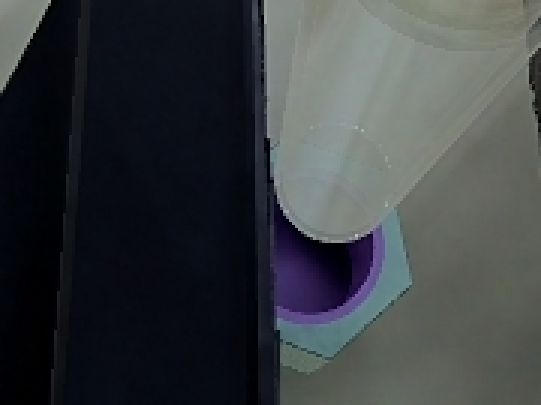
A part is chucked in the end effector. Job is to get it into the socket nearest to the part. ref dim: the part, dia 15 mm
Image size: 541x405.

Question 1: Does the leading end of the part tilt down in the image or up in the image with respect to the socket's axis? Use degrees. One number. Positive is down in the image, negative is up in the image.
-2.3
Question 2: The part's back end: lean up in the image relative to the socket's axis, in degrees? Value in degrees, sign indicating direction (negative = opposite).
-2.3
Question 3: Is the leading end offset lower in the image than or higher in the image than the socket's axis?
higher
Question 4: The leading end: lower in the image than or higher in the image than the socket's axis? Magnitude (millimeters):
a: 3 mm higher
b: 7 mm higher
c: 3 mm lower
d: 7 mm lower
b
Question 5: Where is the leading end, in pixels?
(334, 180)
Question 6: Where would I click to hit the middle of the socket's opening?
(307, 244)
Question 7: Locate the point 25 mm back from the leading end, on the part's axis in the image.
(344, 159)
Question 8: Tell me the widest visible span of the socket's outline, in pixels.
137
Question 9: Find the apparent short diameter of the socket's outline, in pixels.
130
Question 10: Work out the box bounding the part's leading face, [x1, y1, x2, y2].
[274, 118, 395, 243]
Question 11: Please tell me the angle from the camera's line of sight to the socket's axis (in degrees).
6.1
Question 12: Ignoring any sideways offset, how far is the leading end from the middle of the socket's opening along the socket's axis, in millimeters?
Hard to tell when looking along the axis: probably 0 to 6 mm. A look from the side would help.
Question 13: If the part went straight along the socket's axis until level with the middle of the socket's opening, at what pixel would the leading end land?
(333, 183)
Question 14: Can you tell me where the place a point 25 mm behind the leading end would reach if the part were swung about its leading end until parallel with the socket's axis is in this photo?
(348, 150)
